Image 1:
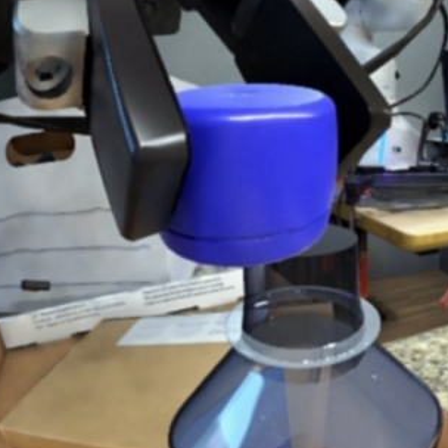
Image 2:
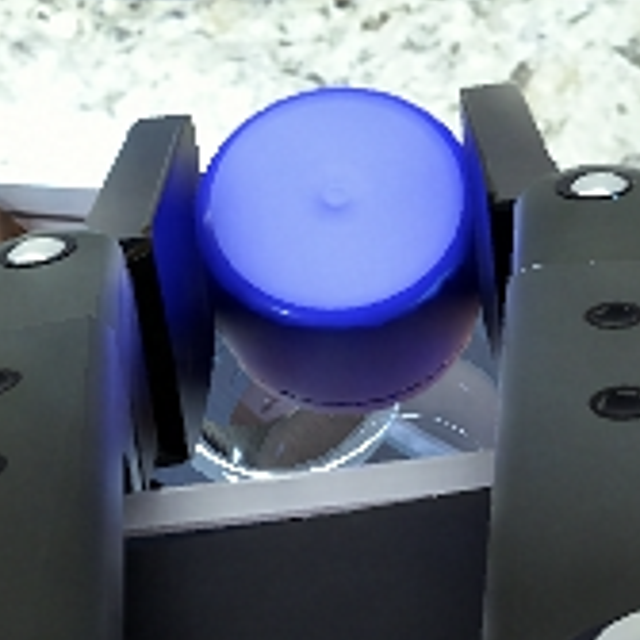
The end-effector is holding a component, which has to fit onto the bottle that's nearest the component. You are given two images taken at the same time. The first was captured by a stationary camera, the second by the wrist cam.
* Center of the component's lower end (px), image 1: [243, 222]
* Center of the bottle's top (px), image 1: [300, 236]
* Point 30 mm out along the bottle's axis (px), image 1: [300, 79]
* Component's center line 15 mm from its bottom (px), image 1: [240, 136]
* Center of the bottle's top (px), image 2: [248, 327]
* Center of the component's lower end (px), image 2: [349, 295]
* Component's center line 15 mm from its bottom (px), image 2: [341, 229]
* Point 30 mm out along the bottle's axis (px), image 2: [180, 248]
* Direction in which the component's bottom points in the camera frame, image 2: [0.03, 0.57, 0.82]
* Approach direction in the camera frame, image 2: [0.12, 0.39, 0.91]
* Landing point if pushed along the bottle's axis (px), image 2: [356, 308]
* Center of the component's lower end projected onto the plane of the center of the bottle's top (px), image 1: [245, 251]

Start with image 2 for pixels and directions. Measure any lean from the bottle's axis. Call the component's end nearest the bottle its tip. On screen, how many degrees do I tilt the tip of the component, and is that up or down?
11°, up

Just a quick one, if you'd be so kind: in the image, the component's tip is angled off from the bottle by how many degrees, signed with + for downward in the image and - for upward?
+11°

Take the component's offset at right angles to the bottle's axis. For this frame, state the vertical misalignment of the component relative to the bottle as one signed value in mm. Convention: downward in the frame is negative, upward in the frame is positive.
+1.9 mm

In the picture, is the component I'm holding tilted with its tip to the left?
Yes

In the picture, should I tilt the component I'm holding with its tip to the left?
No
